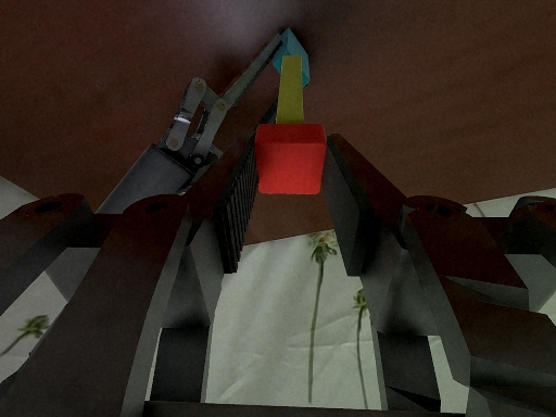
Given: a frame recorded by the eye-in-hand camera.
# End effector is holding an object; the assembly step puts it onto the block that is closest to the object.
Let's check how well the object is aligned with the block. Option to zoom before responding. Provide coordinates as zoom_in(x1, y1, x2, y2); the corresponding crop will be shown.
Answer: zoom_in(240, 60, 350, 170)
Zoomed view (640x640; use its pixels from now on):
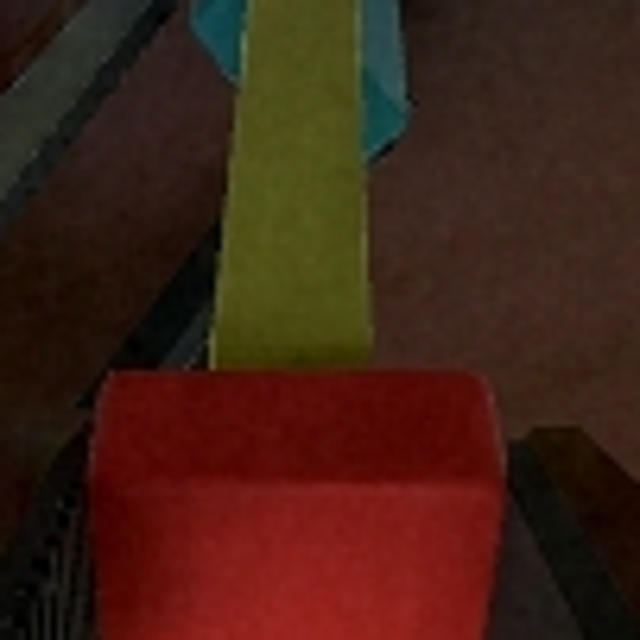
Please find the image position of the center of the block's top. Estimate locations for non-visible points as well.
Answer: [291, 494]
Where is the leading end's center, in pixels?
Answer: [290, 526]
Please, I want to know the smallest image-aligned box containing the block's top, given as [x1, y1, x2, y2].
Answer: [207, 348, 373, 616]
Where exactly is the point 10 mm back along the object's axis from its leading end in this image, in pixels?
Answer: [291, 603]
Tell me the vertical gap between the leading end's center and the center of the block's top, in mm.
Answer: 9.3
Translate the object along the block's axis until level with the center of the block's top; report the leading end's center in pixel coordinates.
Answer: [291, 462]
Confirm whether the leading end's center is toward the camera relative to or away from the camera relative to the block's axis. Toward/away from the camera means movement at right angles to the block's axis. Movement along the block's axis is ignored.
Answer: Toward
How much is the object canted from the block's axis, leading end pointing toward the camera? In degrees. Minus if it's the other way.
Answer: 0.1
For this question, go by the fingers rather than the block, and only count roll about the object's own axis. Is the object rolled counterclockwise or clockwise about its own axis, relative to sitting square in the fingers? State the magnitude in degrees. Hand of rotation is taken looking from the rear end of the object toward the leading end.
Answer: 0.7° clockwise
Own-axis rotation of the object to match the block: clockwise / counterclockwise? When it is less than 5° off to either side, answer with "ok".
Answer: ok
